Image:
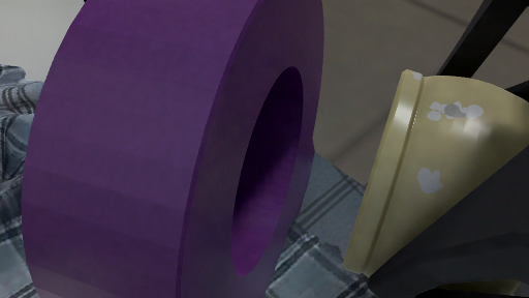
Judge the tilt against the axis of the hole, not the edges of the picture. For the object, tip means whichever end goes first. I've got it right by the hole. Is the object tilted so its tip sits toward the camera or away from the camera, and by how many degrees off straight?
Tip toward the camera, 2°
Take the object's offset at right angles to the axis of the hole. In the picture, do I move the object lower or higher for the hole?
Move it lower in the picture.
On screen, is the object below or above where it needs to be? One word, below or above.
above
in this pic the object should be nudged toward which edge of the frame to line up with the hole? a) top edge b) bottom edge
b
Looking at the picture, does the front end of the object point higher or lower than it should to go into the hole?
higher
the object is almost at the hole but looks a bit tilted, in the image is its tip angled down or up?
its tip is angled up.
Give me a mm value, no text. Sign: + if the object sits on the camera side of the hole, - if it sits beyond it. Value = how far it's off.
2.9
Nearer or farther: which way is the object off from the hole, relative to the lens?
Nearer
